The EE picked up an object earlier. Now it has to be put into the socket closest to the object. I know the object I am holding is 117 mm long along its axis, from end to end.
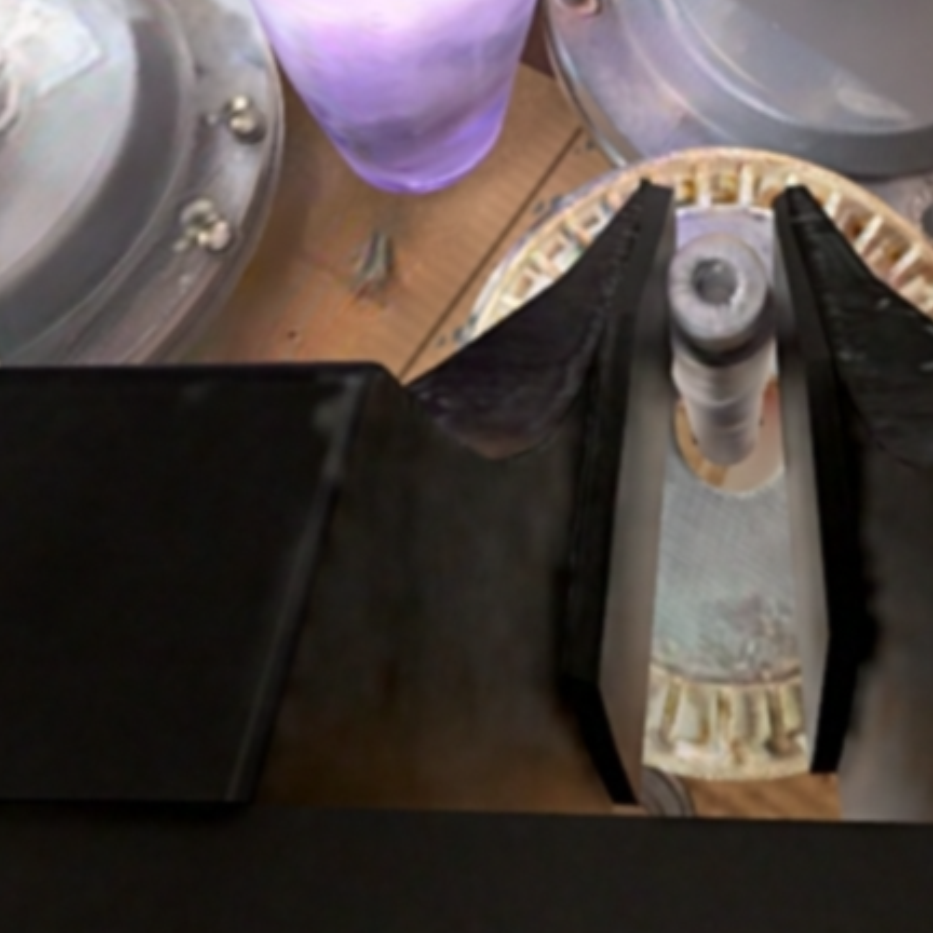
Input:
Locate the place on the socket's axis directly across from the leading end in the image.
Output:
(741, 421)
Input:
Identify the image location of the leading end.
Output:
(725, 431)
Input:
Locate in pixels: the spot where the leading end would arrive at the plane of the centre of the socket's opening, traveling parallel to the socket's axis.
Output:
(722, 432)
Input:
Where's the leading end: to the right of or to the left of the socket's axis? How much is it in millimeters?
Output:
Left, 3.5 mm
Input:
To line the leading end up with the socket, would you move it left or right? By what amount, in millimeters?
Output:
Right, 3.5 mm
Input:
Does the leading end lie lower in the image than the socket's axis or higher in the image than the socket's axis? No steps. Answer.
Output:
Lower
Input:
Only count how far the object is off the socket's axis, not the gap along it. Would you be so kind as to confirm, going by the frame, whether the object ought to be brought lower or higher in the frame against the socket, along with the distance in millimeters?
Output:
Higher, 1.9 mm
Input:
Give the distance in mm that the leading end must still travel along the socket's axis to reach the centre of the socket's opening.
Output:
Can't tell exactly from nearly end-on: about 0 to 8 mm. A look from the side would settle it.
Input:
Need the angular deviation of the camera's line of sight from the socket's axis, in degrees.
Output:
12°
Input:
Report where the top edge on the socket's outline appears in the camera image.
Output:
(736, 357)
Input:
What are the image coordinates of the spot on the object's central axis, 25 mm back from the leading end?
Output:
(724, 411)
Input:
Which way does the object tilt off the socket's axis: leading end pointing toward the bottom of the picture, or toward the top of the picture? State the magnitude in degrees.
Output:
Down, 3°
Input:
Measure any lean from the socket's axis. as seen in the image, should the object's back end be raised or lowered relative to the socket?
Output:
it should be lowered.
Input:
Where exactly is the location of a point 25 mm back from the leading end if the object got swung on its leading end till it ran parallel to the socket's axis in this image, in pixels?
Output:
(747, 418)
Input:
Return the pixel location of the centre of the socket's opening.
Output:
(737, 423)
